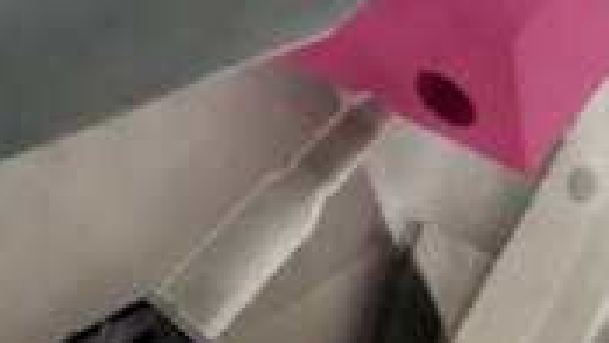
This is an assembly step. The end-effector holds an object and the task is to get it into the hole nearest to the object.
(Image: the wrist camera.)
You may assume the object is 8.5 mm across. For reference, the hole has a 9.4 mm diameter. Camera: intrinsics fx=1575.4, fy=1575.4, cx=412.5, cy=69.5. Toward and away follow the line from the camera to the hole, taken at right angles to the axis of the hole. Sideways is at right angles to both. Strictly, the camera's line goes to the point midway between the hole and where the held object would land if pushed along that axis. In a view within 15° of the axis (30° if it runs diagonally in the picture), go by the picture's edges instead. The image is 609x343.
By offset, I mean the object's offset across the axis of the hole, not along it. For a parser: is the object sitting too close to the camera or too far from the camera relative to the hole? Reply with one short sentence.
It is too far from the camera.

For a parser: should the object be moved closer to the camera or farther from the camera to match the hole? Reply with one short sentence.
It should be moved closer to the camera.

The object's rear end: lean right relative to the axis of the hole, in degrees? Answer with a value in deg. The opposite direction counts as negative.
-1.0

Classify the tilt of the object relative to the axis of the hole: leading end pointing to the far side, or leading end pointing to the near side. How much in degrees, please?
1.3 deg to the far side
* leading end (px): (376, 107)
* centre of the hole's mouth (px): (445, 99)
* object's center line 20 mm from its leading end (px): (279, 213)
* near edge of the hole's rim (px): (457, 85)
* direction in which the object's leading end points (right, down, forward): [0.58, -0.64, 0.50]
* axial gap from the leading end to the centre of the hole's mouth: 3 mm
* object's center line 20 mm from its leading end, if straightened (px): (280, 216)
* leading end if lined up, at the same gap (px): (433, 113)
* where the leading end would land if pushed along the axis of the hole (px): (388, 94)
